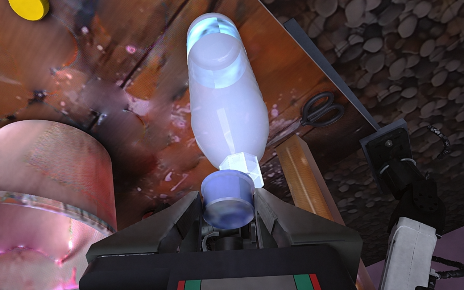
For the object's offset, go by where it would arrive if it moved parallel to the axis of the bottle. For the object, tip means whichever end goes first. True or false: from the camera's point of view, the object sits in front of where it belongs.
True

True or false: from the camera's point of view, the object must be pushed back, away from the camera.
True

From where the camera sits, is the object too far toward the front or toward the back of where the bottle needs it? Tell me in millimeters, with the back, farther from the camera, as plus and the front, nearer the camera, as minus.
-4 mm

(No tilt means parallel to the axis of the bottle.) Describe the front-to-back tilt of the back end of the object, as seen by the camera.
Leaning toward the camera

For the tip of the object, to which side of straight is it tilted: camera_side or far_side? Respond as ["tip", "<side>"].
["tip", "far_side"]

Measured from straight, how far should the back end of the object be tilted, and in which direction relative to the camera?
5°, away from the camera

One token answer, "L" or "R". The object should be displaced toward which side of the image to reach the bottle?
R

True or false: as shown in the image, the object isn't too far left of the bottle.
False

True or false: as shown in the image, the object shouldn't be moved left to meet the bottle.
True

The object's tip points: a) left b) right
b

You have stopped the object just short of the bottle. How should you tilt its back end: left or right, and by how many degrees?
Right, 5°
